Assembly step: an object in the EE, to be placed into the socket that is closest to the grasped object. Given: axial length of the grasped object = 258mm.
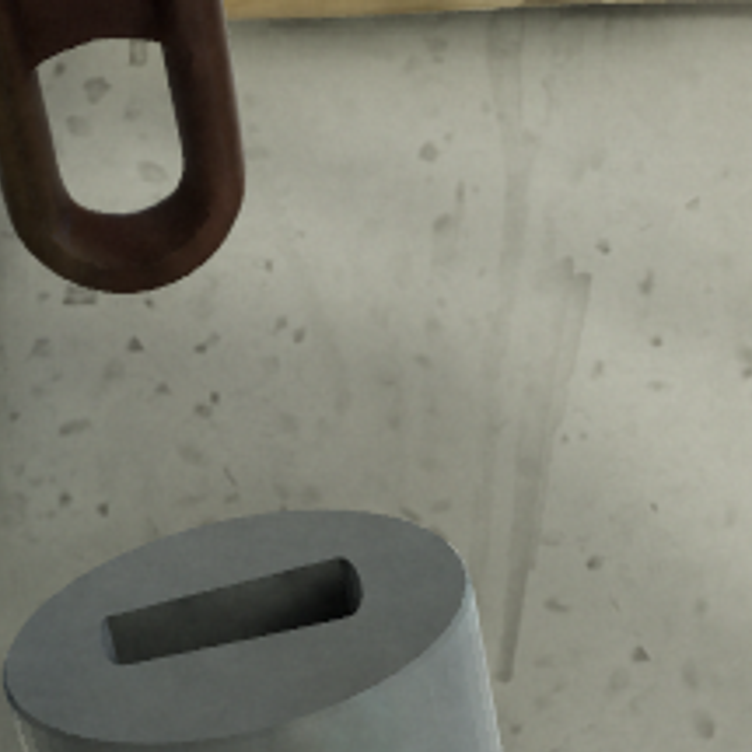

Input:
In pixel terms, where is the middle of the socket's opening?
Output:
(230, 615)
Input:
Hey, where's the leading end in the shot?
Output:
(146, 278)
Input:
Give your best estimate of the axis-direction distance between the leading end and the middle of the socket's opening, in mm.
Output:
35.0
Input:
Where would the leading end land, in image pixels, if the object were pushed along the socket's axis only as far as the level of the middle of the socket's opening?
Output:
(231, 625)
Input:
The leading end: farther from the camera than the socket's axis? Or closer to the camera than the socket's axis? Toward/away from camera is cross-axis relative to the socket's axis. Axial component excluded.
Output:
Closer
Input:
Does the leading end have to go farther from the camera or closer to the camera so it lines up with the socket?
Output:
Farther
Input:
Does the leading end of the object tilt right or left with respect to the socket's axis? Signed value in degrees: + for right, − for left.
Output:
-1.9
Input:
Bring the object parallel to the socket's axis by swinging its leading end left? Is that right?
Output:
No
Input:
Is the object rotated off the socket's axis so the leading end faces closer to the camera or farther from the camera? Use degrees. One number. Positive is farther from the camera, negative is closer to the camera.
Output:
17.8
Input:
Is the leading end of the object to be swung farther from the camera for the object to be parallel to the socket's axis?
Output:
No
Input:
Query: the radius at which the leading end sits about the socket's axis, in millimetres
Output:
2.3
